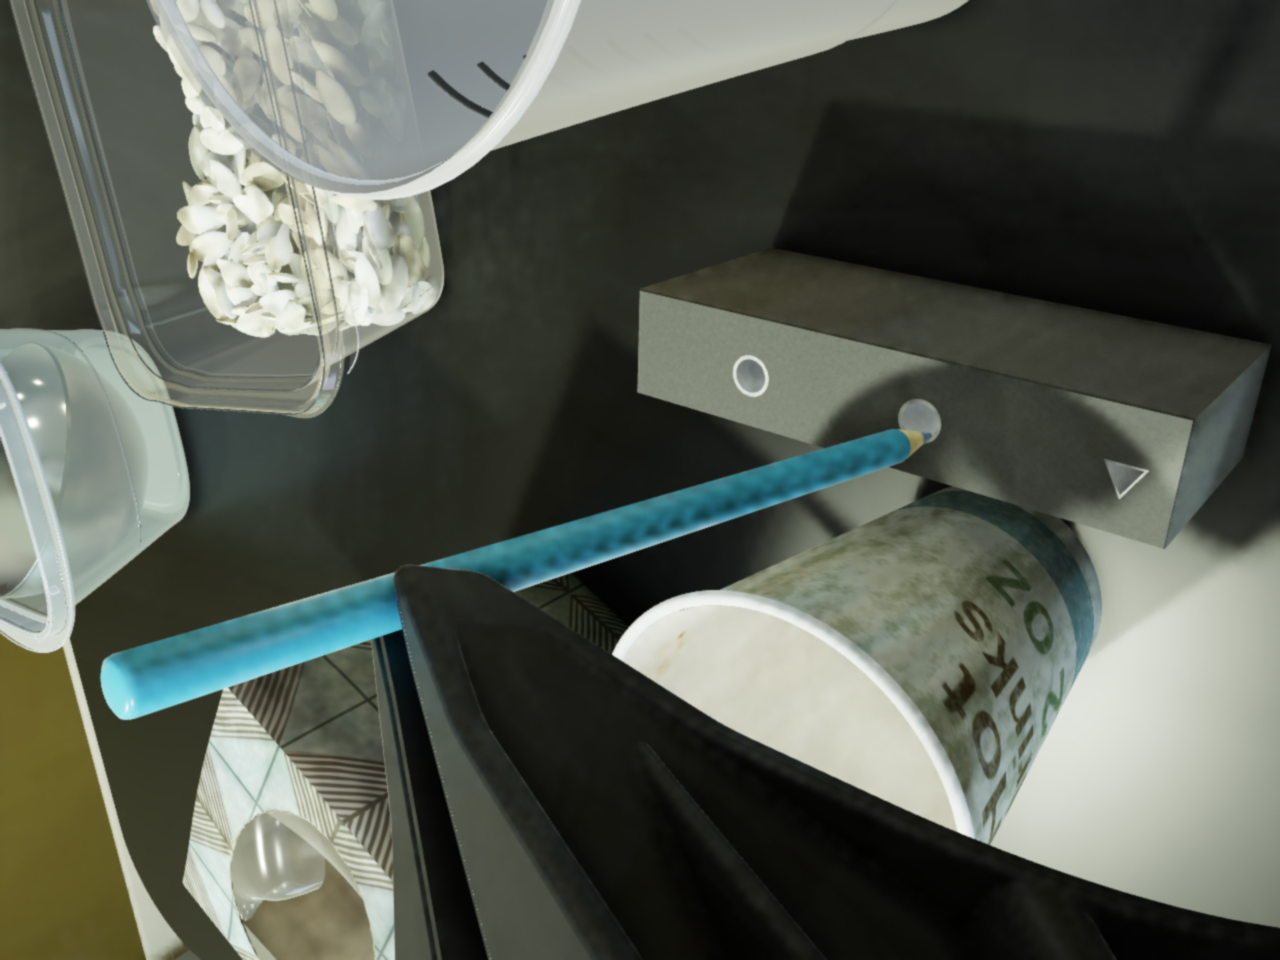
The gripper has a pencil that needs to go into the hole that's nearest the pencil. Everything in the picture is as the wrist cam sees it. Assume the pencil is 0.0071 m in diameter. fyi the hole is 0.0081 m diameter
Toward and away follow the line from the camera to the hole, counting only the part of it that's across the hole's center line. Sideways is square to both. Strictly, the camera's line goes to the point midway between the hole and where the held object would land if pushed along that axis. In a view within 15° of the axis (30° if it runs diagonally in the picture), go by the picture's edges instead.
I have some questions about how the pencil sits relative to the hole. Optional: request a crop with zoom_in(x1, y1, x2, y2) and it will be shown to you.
zoom_in(850, 370, 990, 510)
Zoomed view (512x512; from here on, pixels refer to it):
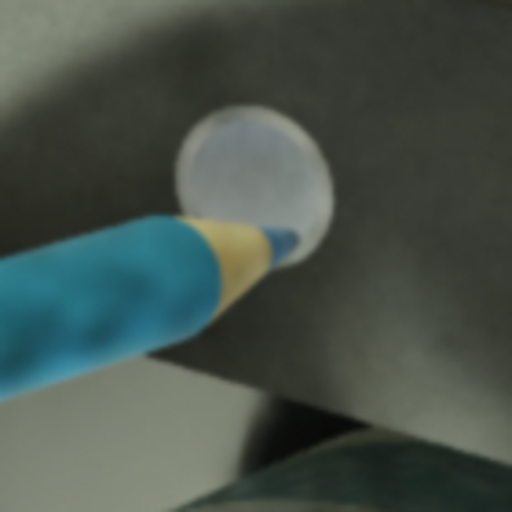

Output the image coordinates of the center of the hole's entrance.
(253, 188)

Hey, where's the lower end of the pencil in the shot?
(291, 239)

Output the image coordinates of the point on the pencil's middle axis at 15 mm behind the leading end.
(160, 279)

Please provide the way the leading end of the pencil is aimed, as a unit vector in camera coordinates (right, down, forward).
[0.66, -0.18, 0.73]

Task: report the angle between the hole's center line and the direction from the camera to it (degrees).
31 deg

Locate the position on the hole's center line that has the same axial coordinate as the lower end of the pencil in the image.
(234, 199)

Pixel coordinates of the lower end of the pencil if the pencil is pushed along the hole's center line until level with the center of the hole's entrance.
(309, 227)

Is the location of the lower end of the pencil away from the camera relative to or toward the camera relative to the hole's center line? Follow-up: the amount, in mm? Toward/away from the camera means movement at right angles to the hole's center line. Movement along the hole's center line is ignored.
toward, 1.7 mm

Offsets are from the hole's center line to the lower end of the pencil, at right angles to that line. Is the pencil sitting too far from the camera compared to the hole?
No

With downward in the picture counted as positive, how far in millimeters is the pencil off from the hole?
+3.7 mm
